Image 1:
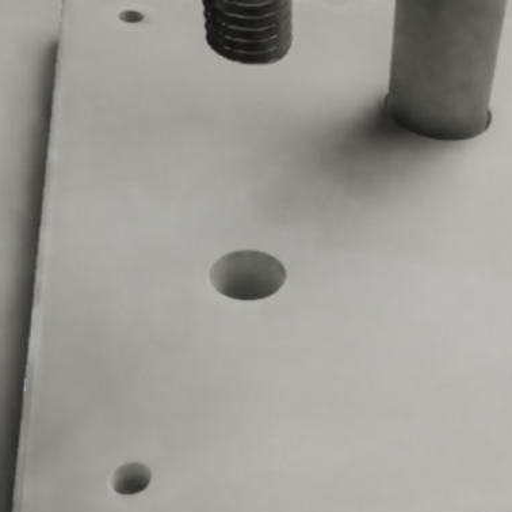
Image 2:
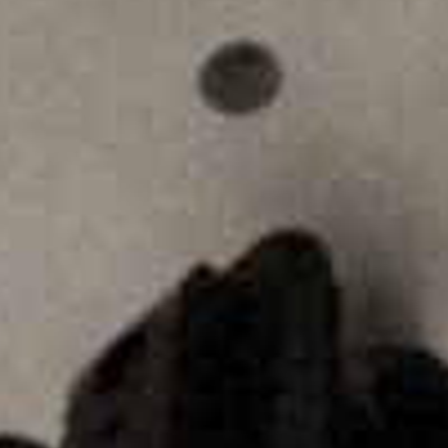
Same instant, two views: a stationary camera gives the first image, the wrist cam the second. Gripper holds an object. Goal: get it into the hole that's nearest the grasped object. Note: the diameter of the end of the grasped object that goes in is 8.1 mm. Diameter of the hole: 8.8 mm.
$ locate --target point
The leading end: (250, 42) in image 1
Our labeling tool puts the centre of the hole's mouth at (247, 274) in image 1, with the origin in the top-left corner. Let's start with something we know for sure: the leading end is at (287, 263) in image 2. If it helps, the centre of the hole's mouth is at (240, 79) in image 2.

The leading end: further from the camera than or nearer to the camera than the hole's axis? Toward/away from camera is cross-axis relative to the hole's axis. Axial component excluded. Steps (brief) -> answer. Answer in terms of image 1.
Image 1: leading end at (250, 42), hole at (247, 274)
Image 2: leading end at (287, 263), hole at (240, 79)
Let g be the gap along the axis, d the offset away from image 1's camera, and s the offset to the right in image 1
s ≈ 1.7 mm
In image 1 it looks 23.1 mm out along the axis: 0.74 g + 0.68 d - 0.01 s = 23.1
In image 2 it looks 0.0 mm across the axis (right is positive): 0.7 d - 0.71 s = 0.0
Solving: g = 29.7 mm, d = 1.7 mm
Answer: Further
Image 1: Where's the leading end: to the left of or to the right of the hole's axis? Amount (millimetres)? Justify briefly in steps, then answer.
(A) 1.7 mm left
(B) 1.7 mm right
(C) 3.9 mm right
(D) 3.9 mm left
Leading end at (250, 42), hole at (247, 274)
Gap along the axis ≈ 29.8 mm
Pushed straight in, it lands at (261, 264)
Its miss has a component of 14.4 px to the right
Scale that way ≈ 8.44 px/mm
Offset = 14.4 / 8.44 = 1.7 mm
Answer: B
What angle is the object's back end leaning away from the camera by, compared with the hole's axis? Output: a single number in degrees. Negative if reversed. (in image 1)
-7
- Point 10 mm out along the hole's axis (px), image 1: (243, 209)
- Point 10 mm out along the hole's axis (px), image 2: (253, 130)
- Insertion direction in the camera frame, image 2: [-0.11, -0.48, 0.87]
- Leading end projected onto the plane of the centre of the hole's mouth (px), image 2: (245, 97)
